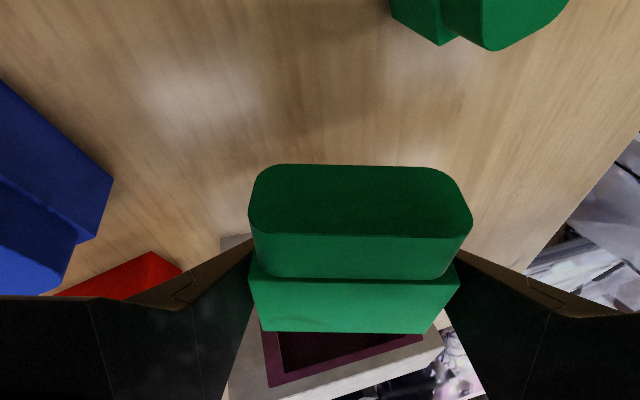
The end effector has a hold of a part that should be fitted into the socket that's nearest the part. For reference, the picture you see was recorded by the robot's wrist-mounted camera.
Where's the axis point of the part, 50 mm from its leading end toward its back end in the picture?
(355, 215)
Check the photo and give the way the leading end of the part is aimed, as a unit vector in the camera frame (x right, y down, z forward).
[-0.02, 0.71, 0.71]
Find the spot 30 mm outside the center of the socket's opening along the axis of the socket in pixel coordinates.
(342, 295)
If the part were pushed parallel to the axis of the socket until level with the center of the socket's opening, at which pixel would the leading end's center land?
(335, 334)
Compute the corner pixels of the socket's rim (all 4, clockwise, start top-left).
(272, 306), (380, 279), (407, 336), (283, 374)
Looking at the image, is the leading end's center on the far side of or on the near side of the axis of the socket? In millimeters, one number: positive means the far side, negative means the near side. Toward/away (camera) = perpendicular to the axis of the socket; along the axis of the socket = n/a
-7.1
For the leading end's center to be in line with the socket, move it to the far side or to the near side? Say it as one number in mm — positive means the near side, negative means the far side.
-7.1
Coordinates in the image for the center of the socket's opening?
(337, 321)
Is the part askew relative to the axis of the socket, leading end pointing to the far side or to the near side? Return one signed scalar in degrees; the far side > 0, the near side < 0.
0
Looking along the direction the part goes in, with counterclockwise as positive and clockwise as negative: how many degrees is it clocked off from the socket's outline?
-16°
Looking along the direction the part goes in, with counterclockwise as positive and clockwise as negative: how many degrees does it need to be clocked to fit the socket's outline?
16°
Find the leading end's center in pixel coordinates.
(342, 294)
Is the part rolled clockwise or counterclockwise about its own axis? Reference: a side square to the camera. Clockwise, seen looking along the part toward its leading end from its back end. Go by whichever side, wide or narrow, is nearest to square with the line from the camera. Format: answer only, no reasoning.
Counterclockwise
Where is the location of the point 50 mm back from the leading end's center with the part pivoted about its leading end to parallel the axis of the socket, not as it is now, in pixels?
(355, 215)
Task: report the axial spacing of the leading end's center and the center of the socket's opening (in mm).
44.9 mm
